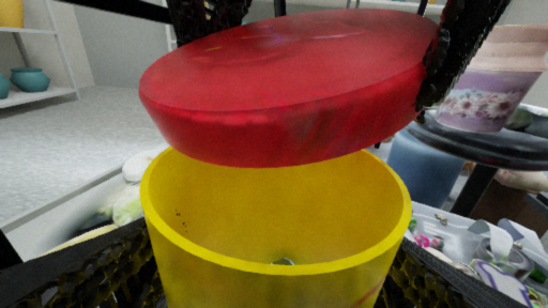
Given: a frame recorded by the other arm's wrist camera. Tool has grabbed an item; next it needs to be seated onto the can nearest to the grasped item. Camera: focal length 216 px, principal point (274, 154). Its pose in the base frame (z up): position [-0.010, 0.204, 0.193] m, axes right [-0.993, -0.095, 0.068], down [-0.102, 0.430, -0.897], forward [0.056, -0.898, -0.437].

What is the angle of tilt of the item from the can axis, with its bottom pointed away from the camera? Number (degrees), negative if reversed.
16
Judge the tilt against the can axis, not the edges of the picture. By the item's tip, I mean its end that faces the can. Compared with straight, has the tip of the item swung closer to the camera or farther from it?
farther
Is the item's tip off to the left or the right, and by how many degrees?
The right, 12°
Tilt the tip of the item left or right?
Left
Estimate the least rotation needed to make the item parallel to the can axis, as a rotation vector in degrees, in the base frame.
[16, -12, 0]
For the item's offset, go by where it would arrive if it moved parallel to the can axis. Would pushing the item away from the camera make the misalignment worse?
Yes
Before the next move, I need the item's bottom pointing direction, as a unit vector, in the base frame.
[-0.20, -0.27, -0.94]
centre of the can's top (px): (277, 163)
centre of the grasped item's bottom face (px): (283, 80)
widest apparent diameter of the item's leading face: 275 px
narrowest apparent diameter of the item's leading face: 120 px
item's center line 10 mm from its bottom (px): (279, 50)
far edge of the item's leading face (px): (281, 46)
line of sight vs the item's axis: 68 degrees
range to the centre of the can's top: 7.5 cm
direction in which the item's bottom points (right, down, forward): [0.16, 0.75, 0.65]
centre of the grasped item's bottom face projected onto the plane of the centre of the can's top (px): (278, 146)
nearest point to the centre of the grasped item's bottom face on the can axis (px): (284, 86)
